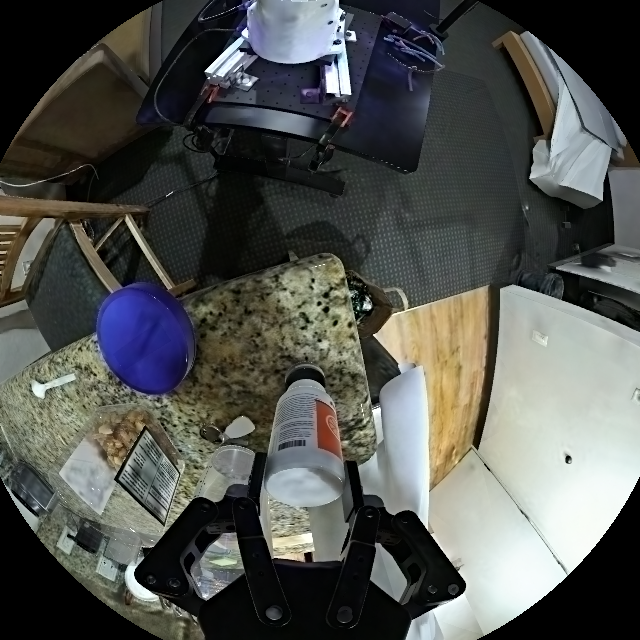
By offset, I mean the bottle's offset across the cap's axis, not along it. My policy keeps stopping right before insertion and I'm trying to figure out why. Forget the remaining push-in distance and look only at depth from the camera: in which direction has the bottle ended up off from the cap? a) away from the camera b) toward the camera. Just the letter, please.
a

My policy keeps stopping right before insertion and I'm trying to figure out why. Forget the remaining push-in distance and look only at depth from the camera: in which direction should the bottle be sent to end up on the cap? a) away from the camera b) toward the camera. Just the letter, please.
b

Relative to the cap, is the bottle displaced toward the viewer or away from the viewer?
Away from the viewer

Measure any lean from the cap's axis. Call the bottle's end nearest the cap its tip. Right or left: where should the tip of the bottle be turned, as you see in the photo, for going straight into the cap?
left

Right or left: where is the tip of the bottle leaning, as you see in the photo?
right

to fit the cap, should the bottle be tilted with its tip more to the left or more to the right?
left
